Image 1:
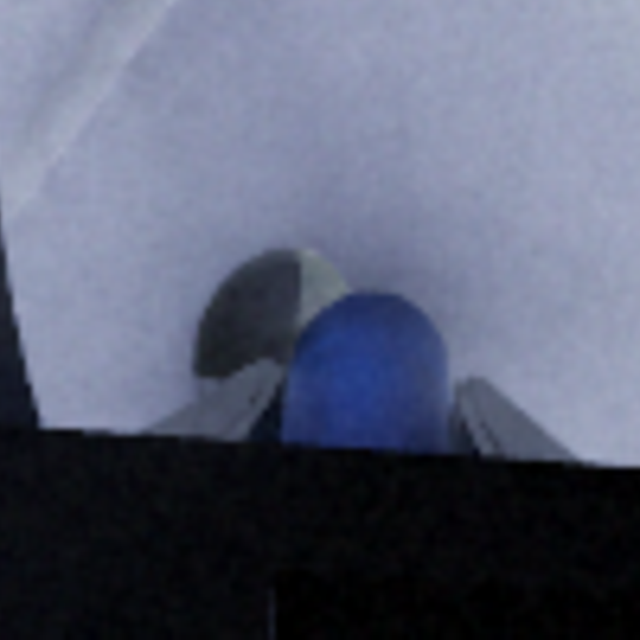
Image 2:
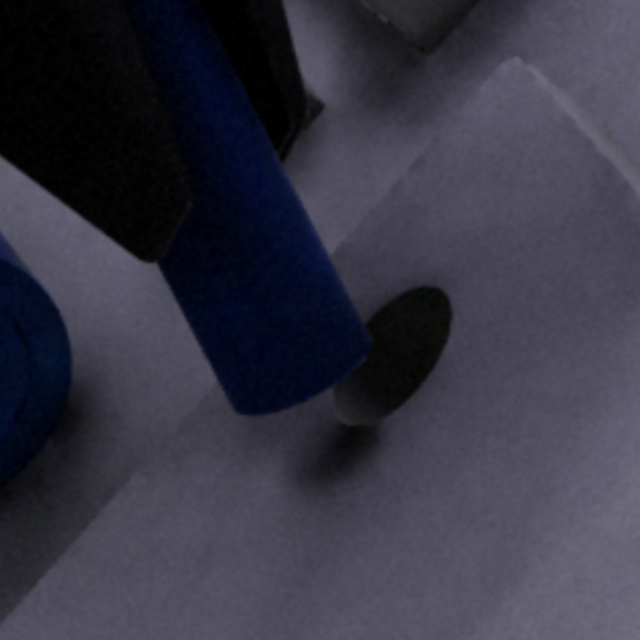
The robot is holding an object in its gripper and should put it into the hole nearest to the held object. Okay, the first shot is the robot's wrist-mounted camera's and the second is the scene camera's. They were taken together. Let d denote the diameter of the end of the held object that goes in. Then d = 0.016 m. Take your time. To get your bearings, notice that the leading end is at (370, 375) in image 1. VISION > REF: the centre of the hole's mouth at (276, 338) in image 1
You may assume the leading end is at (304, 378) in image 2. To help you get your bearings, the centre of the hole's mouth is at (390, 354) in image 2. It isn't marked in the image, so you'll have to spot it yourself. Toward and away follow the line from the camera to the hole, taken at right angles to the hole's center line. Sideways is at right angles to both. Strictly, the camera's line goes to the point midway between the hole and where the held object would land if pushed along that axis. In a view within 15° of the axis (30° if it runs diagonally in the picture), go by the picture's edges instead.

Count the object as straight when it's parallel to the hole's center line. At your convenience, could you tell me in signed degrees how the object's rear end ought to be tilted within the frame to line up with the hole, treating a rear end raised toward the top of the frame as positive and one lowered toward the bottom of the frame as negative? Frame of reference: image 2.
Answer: -24.3°
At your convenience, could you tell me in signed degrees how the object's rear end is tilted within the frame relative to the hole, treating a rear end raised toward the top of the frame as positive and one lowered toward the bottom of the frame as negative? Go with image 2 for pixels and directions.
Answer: +24.3°
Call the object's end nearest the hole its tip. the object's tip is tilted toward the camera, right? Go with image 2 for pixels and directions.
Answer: yes
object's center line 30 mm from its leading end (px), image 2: (174, 126)
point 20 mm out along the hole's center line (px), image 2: (256, 251)
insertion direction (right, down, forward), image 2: [0.68, 0.53, 0.50]
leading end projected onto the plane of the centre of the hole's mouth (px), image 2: (353, 415)
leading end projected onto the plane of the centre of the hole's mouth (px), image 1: (340, 351)
